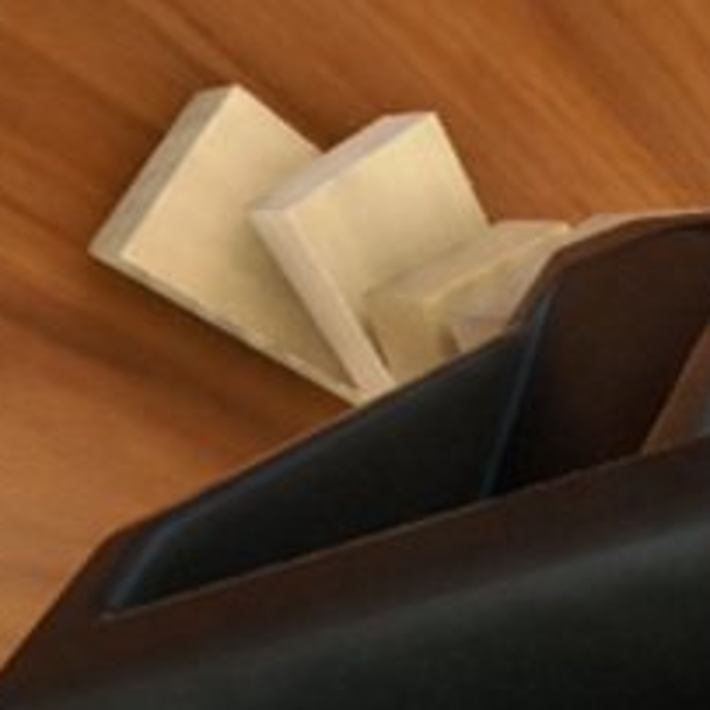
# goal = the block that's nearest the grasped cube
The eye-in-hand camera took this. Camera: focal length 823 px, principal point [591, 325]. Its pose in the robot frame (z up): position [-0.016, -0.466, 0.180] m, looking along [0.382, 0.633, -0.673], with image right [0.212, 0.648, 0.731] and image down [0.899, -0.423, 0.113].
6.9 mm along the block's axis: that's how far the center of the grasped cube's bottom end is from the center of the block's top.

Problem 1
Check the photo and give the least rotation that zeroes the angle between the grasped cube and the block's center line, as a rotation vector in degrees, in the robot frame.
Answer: [-6, 5, 0]
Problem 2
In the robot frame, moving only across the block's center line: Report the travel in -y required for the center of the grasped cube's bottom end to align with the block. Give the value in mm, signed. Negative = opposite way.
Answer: 0.4
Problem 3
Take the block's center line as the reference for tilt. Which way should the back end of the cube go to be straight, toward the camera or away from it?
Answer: Away from the camera, by 7°.
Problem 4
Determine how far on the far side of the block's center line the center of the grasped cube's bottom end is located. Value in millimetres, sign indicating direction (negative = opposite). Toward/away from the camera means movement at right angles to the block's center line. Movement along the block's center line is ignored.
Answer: 0.3
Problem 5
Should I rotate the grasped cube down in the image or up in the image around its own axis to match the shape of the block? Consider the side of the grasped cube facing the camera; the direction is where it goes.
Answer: up
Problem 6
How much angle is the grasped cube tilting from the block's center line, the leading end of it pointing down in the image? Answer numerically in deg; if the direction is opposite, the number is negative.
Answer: 1
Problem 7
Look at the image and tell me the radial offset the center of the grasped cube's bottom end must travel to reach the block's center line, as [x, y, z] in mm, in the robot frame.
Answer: [0.0, -0.4, 0.0]
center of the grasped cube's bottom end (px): [563, 353]
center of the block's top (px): [528, 348]
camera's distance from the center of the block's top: 12.2 cm
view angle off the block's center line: 44°
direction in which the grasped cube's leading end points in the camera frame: [-0.64, -0.08, 0.76]
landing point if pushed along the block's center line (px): [530, 346]
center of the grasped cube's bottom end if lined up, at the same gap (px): [562, 354]
